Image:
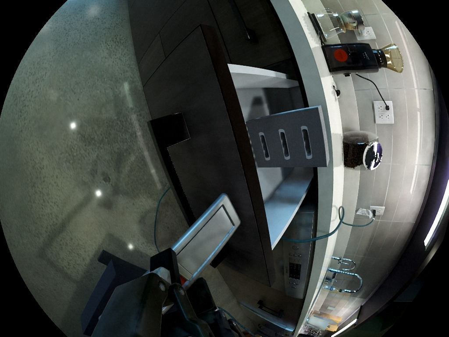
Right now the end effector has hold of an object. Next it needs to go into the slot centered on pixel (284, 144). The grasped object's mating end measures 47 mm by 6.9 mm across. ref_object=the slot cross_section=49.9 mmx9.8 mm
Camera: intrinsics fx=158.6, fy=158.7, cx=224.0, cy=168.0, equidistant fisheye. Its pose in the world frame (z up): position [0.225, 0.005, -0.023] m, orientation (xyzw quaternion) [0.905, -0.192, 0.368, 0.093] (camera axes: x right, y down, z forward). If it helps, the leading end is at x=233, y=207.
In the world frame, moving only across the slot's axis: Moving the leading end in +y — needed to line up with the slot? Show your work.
Move right ≈ -15.6 mm, along [0.00, -0.37, 0.93]
Move down in the image ≈ -9.8 mm, along [0.00, -0.93, -0.37]
y: -15.6 × -0.37 + -9.8 × -0.93 = 14.9 mm
Answer: Yes
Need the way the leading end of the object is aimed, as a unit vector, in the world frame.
[0.99, 0.15, -0.04]
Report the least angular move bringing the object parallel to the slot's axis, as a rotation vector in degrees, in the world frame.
[0, -2, -9]
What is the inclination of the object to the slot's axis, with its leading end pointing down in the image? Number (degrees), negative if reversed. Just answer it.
-7
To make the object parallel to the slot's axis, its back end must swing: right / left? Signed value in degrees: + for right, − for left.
-5
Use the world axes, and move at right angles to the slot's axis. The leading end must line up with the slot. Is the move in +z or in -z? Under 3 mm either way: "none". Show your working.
Move right ≈ -15.6 mm, along [0.00, -0.37, 0.93]
Move down in the image ≈ -9.8 mm, along [0.00, -0.93, -0.37]
z: -15.6 × 0.93 + -9.8 × -0.37 = -10.9 mm
Answer: -z
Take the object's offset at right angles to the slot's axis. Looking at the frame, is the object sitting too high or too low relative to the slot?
Too low
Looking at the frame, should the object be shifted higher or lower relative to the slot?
Higher
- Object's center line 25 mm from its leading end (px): x=219, y=224
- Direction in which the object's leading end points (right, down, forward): [0.58, -0.55, 0.61]
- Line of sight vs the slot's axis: 28°
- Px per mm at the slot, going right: 0.5
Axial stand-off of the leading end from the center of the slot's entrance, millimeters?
Hard to tell from this far: roughly 174 to 206 mm. A closer look would help.
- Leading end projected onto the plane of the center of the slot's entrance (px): x=291, y=151
